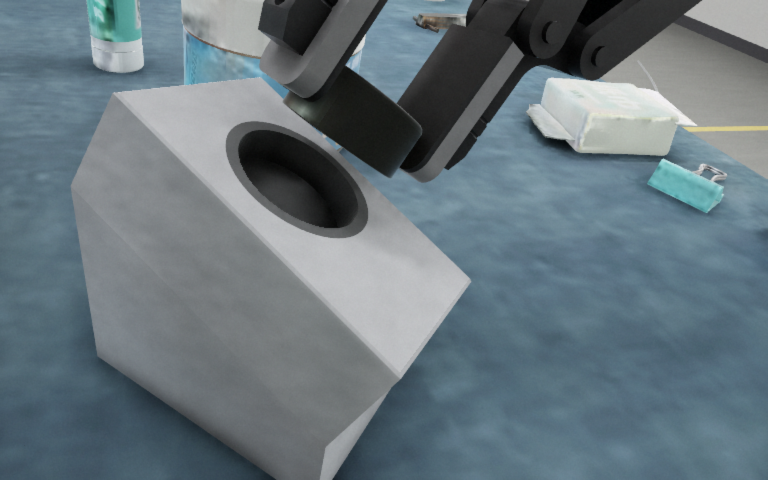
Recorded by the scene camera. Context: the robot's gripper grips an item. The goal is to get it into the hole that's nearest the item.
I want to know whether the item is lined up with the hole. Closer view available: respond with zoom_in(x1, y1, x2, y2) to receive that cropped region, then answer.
zoom_in(160, 30, 450, 320)
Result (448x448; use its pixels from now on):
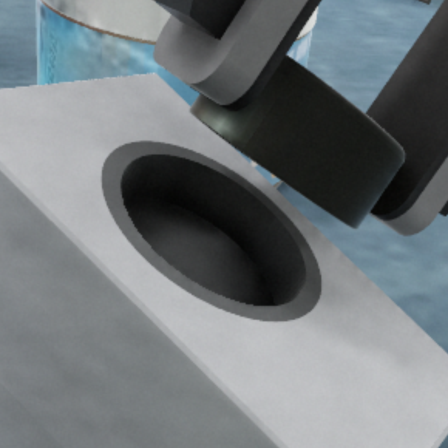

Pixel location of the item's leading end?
(270, 176)

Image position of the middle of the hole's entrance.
(218, 227)

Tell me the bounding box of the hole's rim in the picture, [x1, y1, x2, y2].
[121, 154, 305, 306]

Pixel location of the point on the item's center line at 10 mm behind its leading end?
(311, 120)

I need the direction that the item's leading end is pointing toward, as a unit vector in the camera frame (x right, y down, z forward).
[-0.60, 0.80, 0.09]

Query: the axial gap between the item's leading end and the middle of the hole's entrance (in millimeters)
9 mm

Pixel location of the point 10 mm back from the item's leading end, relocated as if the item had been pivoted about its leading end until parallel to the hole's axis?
(308, 124)

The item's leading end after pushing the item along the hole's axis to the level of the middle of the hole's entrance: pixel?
(239, 218)

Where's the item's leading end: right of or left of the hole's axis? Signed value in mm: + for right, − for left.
2

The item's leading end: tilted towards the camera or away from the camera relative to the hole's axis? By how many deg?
Towards, 24 degrees

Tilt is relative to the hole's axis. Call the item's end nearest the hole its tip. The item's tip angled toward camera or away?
toward

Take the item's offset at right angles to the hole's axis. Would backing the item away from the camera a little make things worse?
Yes

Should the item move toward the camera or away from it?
toward
